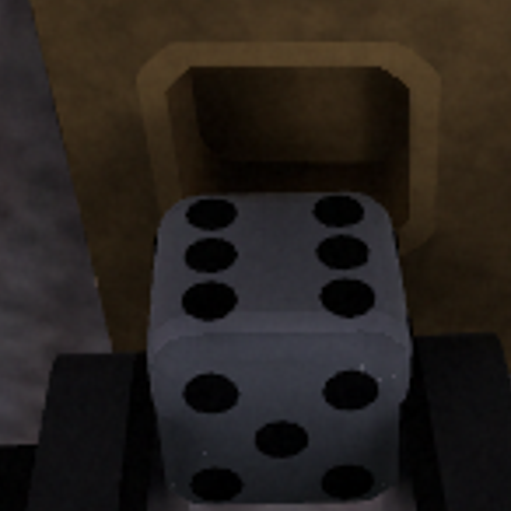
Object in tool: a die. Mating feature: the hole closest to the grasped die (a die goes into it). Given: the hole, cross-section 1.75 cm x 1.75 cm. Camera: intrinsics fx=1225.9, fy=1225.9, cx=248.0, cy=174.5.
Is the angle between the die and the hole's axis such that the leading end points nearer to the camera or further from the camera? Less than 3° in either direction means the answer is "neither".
further

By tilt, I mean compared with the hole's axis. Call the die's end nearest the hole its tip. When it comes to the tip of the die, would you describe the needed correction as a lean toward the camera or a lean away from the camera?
Toward

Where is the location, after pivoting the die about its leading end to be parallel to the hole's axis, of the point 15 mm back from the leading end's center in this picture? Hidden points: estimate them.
(254, 452)

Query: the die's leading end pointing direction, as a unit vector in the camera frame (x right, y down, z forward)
[-0.01, -0.60, 0.80]

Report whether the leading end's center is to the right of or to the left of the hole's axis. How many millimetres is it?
left, 0.4 mm

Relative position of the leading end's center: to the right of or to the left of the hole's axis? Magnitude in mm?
left, 0.4 mm

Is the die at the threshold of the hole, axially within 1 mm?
no

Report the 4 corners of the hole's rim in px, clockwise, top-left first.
(161, 65), (411, 64), (408, 242), (188, 238)

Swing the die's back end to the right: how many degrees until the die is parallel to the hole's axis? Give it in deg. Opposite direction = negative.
-5

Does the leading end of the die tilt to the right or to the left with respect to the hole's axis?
left

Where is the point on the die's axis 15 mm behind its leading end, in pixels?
(281, 436)

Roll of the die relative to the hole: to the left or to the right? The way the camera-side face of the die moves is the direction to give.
right

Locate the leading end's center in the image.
(274, 265)

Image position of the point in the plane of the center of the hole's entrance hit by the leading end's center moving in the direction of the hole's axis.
(286, 158)

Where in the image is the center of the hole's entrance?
(291, 158)

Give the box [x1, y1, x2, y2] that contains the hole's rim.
[161, 64, 411, 242]
